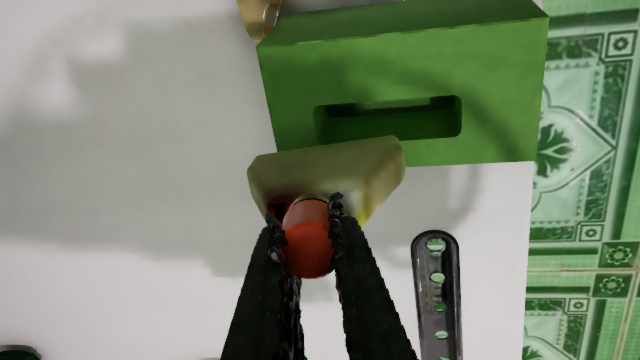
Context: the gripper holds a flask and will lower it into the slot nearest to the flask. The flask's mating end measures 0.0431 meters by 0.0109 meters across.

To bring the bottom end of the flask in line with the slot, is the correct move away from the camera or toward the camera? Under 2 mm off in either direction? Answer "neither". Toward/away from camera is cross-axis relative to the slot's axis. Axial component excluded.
Toward
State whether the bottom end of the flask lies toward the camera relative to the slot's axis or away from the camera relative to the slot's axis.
Away
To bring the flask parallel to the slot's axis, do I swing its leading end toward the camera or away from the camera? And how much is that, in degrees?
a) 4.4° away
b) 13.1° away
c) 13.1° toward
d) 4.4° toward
c
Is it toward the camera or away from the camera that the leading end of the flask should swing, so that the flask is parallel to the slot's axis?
Toward
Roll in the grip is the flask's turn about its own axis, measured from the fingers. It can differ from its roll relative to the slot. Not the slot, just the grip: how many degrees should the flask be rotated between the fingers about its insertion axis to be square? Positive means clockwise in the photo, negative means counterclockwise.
2.0°
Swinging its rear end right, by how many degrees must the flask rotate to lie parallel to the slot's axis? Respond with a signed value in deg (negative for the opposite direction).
-1.1
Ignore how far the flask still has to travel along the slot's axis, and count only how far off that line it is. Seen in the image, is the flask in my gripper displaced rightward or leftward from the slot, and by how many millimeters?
Leftward, 16 mm
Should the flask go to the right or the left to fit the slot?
It should go to the right.
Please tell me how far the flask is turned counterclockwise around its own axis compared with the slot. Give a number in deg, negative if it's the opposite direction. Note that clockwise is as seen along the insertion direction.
3.6
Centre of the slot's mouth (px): (386, 121)
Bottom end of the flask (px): (327, 160)
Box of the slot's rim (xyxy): [311, 94, 461, 145]
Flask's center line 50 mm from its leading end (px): (306, 231)
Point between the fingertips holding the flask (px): (311, 225)
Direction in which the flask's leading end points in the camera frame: [0.10, -0.32, 0.94]
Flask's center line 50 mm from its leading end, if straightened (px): (295, 277)
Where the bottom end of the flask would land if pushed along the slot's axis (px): (335, 131)
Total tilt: 13.2°
